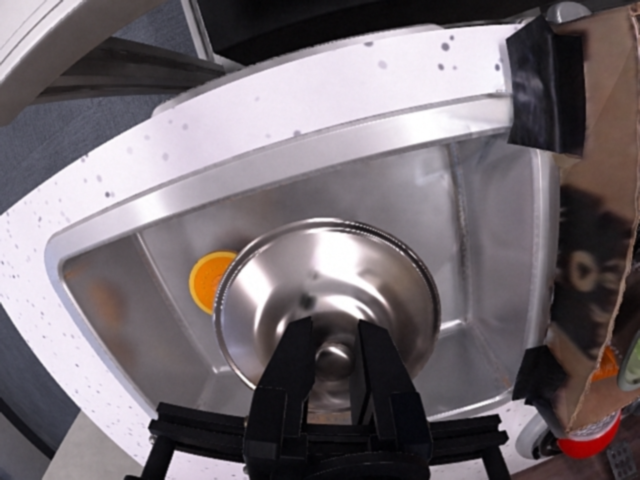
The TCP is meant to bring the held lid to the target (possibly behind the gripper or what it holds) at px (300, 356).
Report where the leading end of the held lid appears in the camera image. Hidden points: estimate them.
(327, 330)

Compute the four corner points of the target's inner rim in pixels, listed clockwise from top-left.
(50, 263), (534, 123), (517, 392), (187, 444)

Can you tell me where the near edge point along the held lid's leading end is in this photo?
(335, 228)

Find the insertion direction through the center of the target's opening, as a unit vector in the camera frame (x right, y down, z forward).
[0.02, -0.41, 0.91]

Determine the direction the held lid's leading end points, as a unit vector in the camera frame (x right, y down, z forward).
[0.01, -0.27, 0.96]

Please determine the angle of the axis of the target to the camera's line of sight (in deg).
45.8°

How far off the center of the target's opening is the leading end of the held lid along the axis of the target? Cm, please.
0.88 cm

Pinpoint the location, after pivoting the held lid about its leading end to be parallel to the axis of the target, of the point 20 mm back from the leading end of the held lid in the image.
(326, 369)

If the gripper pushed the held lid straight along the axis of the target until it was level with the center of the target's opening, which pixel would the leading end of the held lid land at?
(327, 316)

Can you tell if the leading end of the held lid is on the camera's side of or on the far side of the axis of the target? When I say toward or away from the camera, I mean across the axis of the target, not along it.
Camera's side

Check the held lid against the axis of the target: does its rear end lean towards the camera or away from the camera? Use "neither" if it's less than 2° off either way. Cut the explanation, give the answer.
Towards

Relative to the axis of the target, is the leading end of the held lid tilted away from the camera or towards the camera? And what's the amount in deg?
Away, 8.7°
